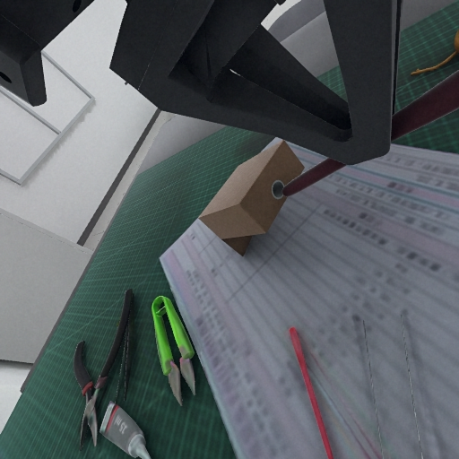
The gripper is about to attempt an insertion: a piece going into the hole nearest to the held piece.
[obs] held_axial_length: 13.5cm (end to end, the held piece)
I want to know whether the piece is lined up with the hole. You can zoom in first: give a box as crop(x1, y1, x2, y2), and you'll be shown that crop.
crop(250, 150, 350, 250)
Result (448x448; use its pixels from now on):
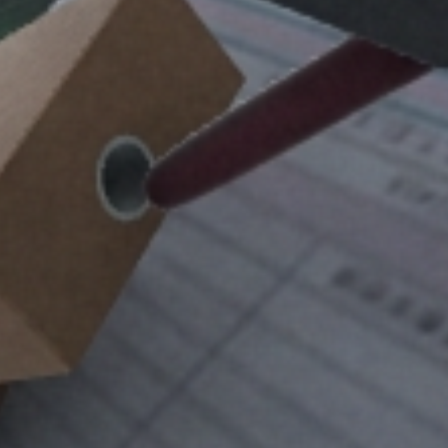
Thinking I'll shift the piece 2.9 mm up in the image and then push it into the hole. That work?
No. Swing the piece's rear end 9 degrees down in the image and 8 degrees away from the camera, pivoting on its leading end. Then make that move, and slide it straight in.
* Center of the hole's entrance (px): (127, 177)
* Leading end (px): (156, 190)
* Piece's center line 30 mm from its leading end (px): (321, 93)
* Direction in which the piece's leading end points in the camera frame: [-0.36, 0.20, 0.91]
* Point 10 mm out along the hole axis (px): (183, 158)
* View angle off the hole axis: 47 degrees
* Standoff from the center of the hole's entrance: 4.3 mm
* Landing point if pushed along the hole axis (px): (133, 198)
